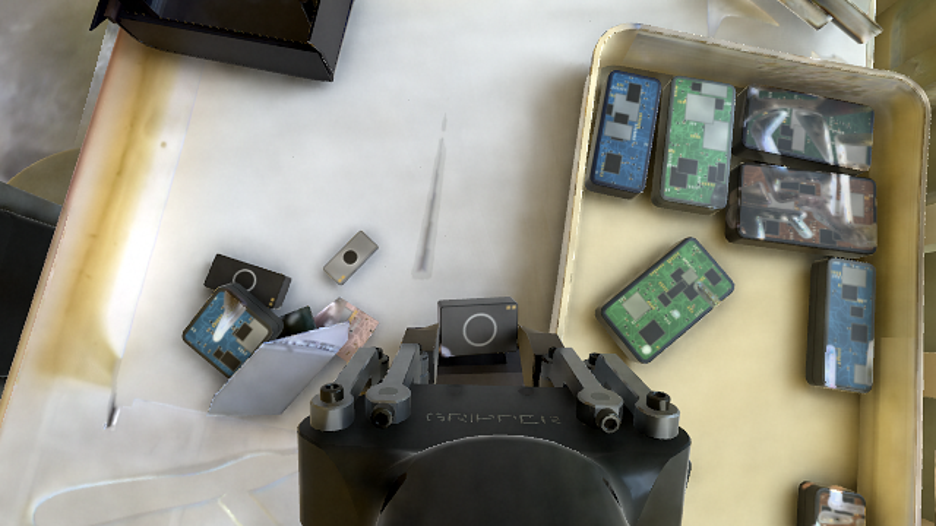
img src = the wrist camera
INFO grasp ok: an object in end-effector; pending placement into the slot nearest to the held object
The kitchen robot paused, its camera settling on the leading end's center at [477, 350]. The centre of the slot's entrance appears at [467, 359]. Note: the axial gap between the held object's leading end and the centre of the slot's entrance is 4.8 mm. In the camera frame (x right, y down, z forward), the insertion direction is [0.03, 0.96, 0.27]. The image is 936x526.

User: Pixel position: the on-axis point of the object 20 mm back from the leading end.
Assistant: [477, 309]

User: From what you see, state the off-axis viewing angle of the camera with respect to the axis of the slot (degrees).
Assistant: 63°

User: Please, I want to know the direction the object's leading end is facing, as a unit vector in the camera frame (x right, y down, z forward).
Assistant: [0.00, 0.98, 0.20]

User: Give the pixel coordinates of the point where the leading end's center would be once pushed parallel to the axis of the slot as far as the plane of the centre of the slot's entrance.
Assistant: [477, 360]

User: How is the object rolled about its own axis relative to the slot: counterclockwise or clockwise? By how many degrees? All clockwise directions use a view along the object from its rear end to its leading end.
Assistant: Counterclockwise, 10°

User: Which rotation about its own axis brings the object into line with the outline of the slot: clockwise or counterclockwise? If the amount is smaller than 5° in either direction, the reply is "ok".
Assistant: Clockwise

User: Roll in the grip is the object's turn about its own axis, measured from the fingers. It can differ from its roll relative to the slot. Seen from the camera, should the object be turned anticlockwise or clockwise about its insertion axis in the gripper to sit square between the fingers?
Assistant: Clockwise

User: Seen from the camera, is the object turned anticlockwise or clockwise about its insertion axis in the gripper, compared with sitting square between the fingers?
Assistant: Anticlockwise

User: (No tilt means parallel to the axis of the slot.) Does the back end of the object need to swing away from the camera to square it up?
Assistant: No
